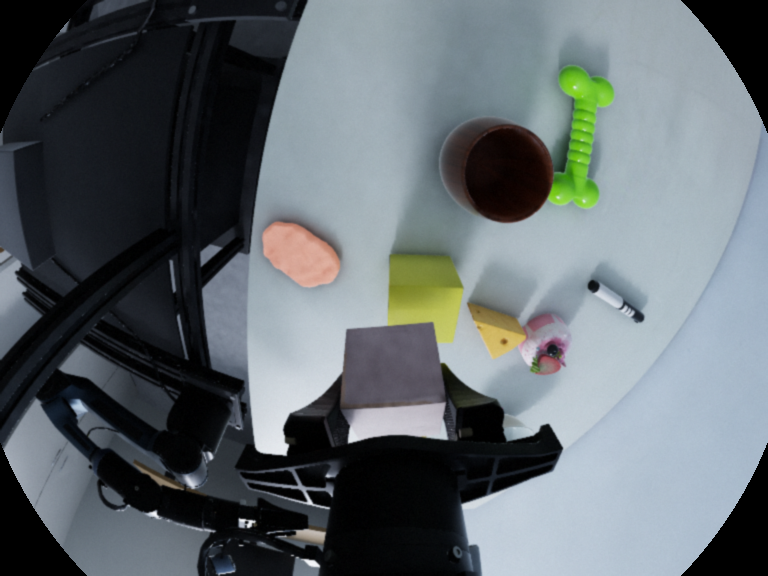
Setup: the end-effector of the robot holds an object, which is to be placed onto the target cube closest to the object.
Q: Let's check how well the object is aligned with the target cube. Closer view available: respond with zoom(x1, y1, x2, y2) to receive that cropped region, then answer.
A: zoom(290, 230, 550, 490)
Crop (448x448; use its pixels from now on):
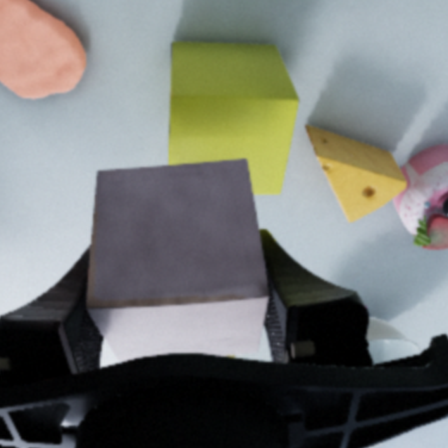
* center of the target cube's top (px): (230, 150)
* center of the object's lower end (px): (177, 207)
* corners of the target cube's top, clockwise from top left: (170, 95), (300, 98), (281, 195), (167, 195)
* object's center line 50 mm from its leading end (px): (182, 312)
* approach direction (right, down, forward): [0.02, -0.51, 0.86]
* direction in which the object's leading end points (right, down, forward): [-0.02, -0.67, 0.74]
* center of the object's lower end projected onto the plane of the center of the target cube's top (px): (177, 161)
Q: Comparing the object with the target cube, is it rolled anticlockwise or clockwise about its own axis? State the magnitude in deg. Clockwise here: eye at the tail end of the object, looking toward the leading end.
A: anticlockwise, 6.7 degrees
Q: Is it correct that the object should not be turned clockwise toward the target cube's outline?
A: No
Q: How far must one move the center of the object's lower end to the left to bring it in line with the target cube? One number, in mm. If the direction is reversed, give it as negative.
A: -26.5
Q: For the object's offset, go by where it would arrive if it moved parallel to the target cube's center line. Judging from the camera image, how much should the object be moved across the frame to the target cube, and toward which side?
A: 26.5 mm toward the right
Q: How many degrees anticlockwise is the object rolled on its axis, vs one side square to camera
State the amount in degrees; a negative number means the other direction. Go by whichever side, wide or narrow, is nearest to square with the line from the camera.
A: 3.1
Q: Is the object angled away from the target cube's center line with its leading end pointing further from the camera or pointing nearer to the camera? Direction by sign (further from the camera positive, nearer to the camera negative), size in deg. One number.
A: -11.3
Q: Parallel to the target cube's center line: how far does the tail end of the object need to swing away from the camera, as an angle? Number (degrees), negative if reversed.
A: -11.3
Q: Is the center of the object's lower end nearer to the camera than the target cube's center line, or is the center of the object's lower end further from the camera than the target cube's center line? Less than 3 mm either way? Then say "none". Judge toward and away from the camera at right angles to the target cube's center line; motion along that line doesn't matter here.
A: further
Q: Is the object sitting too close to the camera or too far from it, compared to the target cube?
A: Too far
